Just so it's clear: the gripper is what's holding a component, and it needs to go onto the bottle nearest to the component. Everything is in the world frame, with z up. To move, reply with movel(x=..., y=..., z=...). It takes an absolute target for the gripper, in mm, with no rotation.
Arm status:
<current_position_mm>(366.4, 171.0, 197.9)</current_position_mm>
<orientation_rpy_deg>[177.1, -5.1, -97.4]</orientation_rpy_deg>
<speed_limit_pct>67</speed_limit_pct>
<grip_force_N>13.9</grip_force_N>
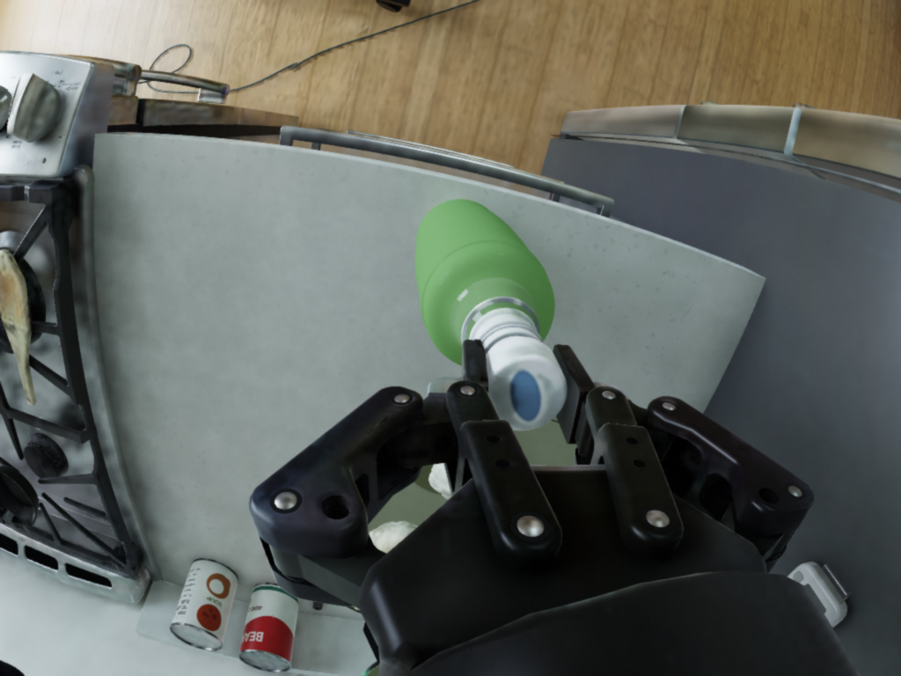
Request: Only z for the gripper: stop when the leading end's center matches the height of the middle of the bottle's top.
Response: movel(x=366.4, y=171.0, z=194.3)
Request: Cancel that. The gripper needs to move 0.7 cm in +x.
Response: movel(x=373.4, y=171.0, z=197.9)
